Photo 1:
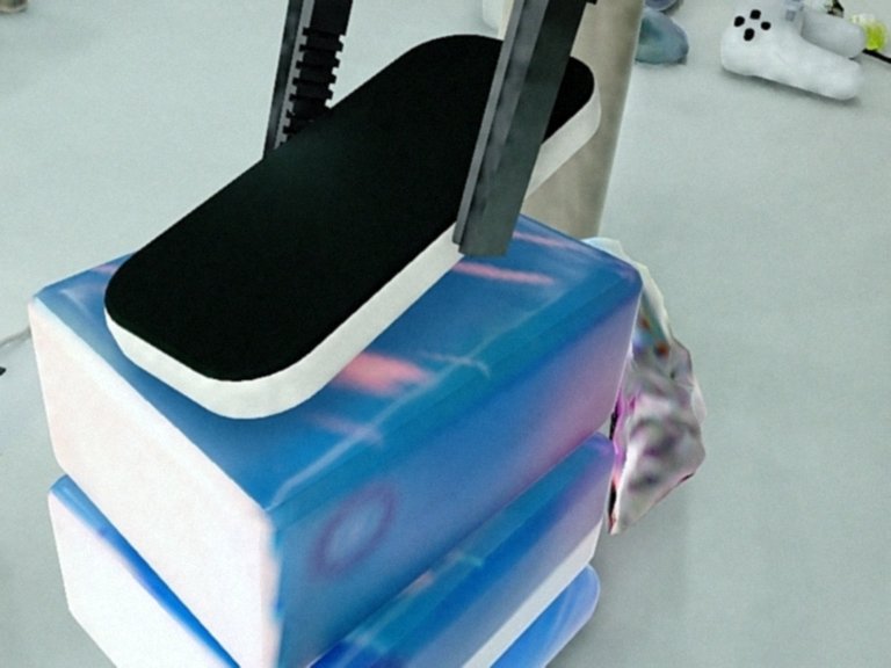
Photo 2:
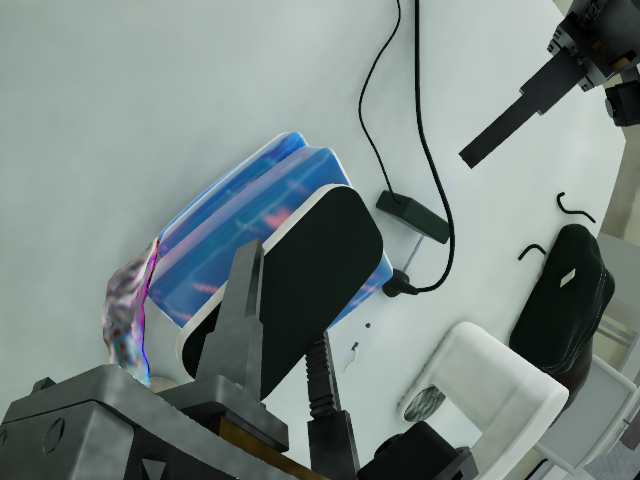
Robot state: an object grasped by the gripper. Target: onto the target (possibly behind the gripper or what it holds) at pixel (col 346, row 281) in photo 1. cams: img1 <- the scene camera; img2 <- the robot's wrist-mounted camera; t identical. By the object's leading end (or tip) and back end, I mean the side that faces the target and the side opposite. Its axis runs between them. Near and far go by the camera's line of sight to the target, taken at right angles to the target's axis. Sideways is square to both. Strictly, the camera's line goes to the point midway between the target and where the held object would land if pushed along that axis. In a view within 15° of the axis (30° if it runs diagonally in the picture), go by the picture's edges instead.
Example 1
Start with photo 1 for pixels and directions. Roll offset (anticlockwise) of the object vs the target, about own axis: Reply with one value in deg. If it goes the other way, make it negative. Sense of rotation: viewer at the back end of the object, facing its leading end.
0
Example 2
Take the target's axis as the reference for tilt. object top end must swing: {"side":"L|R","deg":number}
{"side":"R","deg":16}
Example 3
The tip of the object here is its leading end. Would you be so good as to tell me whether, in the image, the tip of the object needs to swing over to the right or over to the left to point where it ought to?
It needs to swing 16° over to the left.
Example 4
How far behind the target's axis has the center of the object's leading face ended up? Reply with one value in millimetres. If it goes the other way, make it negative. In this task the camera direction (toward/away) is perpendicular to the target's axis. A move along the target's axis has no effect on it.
-4.0
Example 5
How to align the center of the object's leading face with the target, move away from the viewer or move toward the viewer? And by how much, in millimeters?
Away, 4.0 mm
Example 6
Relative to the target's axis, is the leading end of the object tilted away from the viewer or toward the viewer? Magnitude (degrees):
Away, 9 degrees
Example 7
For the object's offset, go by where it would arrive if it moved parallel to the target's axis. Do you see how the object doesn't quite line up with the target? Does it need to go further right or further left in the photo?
It needs to go further left.
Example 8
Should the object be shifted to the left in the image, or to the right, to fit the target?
It should be shifted to the left.
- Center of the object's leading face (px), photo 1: (376, 219)
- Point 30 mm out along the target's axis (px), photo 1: (350, 173)
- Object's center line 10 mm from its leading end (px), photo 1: (366, 186)
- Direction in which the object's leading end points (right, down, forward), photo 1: [0.18, 0.71, 0.68]
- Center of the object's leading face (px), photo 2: (284, 291)
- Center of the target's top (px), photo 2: (285, 284)
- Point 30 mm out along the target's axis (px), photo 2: (299, 307)
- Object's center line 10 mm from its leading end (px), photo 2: (294, 297)
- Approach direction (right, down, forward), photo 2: [-0.33, -0.28, 0.90]
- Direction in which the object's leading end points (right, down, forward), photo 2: [-0.59, -0.16, 0.79]
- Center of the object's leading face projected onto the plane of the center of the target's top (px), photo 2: (276, 276)
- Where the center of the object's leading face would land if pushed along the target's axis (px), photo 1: (372, 291)
